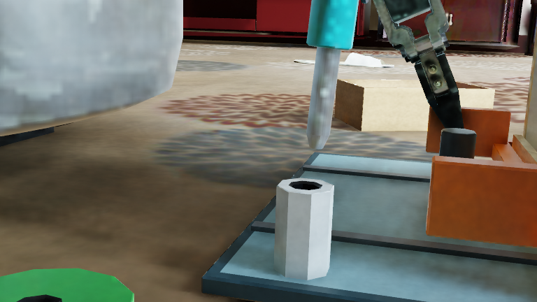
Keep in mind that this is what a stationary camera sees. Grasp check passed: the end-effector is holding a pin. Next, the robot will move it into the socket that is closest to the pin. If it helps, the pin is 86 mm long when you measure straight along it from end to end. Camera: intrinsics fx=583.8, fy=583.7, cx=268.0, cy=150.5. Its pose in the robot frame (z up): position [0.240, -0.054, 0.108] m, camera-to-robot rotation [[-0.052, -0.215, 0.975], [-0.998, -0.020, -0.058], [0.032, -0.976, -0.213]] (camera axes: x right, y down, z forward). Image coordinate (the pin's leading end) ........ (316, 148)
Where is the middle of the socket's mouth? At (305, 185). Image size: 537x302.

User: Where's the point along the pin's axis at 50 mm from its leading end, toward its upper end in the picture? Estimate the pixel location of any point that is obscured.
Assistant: (332, 21)
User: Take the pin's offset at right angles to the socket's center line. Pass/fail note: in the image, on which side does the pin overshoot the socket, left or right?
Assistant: Right
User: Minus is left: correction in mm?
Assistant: -3.5 mm
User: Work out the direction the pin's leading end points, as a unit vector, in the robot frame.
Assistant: [0.00, 0.08, -1.00]
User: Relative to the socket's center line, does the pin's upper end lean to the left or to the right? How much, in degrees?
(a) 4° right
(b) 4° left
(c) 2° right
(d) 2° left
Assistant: a
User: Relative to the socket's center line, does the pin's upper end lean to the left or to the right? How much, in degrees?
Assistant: right, 4°
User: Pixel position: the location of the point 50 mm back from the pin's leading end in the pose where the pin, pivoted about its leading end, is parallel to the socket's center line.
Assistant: (322, 20)
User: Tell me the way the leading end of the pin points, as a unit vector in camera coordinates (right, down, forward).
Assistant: [-0.11, 0.97, 0.21]
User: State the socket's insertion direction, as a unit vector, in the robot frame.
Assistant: [0.00, 0.00, -1.00]
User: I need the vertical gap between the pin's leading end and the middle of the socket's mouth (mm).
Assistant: 15.3 mm
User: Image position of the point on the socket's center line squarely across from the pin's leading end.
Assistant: (307, 148)
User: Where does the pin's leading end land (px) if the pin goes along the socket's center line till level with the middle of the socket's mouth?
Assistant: (314, 184)
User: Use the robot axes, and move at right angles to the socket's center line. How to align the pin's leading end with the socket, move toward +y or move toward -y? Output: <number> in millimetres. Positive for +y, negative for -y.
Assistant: 3.7
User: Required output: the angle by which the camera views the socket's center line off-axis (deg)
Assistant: 74°
